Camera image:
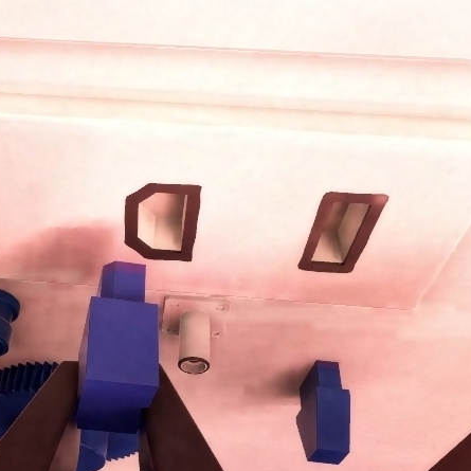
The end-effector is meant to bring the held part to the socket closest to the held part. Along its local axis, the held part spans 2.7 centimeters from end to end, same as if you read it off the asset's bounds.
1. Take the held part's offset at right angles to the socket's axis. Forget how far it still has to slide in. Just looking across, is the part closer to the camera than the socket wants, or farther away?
farther away

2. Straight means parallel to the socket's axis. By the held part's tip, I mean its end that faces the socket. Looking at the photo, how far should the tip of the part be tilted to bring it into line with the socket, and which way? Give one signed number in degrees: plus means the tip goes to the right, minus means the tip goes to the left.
3.8°

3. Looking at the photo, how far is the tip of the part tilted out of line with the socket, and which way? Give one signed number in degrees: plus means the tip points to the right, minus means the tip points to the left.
-3.8°

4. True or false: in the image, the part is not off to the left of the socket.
False

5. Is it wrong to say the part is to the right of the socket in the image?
Yes

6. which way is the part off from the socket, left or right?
left
